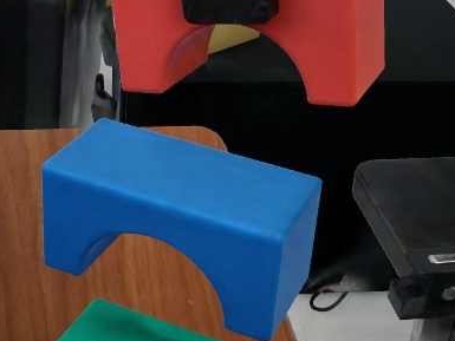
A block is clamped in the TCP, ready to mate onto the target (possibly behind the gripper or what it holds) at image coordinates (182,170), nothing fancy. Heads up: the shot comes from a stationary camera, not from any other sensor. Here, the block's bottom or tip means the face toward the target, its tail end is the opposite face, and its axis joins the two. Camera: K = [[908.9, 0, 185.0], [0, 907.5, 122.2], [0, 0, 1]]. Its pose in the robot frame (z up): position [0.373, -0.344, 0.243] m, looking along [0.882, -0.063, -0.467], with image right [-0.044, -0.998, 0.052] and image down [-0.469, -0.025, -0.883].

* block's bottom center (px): (253, 81)
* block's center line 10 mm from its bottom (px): (250, 42)
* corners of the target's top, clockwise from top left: (37, 164), (100, 114), (325, 176), (282, 239)
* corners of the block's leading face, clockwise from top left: (120, 92), (170, 59), (385, 70), (355, 108)
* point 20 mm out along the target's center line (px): (186, 93)
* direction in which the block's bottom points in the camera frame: [0.08, 0.94, 0.34]
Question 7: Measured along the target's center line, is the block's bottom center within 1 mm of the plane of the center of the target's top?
no
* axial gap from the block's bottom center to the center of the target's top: 12 mm
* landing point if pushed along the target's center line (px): (248, 124)
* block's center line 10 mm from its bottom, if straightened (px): (256, 44)
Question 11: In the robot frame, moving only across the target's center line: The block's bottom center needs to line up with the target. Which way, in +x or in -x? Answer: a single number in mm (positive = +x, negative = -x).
-24
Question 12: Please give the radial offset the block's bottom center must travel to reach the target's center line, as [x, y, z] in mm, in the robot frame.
[-23.8, 18.2, 0.0]
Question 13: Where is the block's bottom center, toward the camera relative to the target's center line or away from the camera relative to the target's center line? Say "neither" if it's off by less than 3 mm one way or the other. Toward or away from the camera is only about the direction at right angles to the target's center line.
away
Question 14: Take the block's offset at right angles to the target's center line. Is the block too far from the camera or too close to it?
Too far from the camera, by 26 mm.
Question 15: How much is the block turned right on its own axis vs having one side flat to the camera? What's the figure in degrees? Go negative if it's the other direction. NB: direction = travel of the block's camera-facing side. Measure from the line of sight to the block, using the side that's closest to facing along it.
-22
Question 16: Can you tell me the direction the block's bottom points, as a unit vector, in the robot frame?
[-0.14, -0.13, -0.98]
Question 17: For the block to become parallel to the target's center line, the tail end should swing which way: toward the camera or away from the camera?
toward
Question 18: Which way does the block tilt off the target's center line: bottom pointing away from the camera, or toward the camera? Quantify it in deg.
toward, 7°
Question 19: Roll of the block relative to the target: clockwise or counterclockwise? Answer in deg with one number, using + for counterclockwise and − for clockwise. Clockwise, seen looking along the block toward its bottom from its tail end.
1
